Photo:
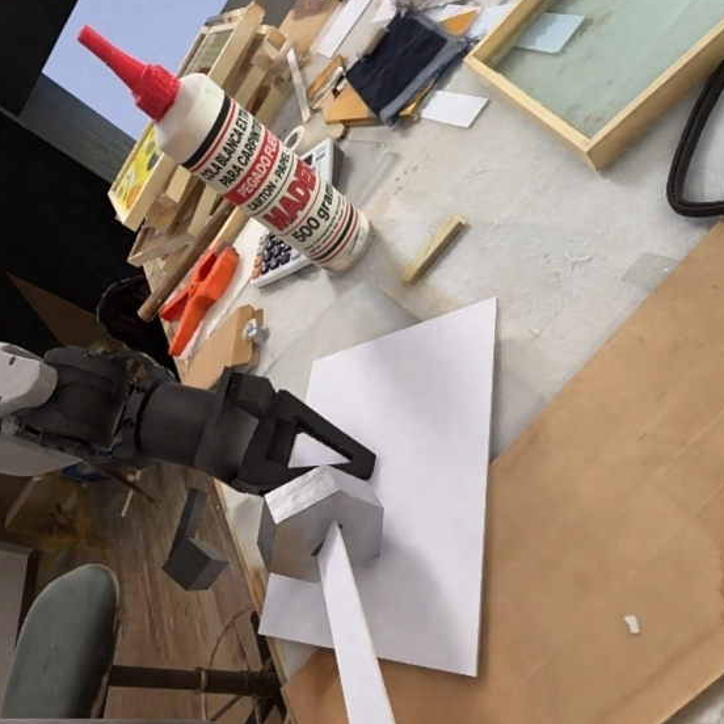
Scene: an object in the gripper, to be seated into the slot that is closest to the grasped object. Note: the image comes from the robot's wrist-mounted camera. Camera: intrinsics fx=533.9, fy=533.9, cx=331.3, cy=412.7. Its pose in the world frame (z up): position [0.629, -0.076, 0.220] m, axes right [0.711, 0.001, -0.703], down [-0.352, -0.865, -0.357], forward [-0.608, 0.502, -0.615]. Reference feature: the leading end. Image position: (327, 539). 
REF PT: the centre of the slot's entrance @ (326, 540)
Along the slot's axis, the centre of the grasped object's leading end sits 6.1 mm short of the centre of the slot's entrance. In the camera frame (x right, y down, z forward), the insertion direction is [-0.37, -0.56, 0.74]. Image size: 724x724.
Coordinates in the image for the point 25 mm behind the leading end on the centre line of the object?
(333, 566)
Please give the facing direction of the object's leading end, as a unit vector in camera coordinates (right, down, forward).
[-0.14, -0.32, 0.94]
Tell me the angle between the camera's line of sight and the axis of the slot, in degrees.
53.3
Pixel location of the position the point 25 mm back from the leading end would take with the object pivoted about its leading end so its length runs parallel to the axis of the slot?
(345, 575)
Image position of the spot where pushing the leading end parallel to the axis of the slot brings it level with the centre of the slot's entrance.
(323, 531)
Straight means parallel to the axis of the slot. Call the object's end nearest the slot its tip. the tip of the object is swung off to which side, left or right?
right
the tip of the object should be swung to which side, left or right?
left
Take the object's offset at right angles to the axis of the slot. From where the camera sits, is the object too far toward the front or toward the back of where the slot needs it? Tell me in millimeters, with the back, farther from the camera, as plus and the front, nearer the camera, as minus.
-9 mm
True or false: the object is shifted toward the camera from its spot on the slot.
True
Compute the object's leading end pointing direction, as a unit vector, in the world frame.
[-0.56, 0.75, -0.37]
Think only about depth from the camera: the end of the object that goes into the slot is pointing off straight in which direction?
Away from the camera
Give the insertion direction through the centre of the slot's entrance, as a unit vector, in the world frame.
[-0.52, 0.86, 0.00]
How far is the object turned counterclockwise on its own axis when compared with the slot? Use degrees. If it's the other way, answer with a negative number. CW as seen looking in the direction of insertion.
15.1
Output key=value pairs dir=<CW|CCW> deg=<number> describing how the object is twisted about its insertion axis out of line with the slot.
dir=CCW deg=15.1
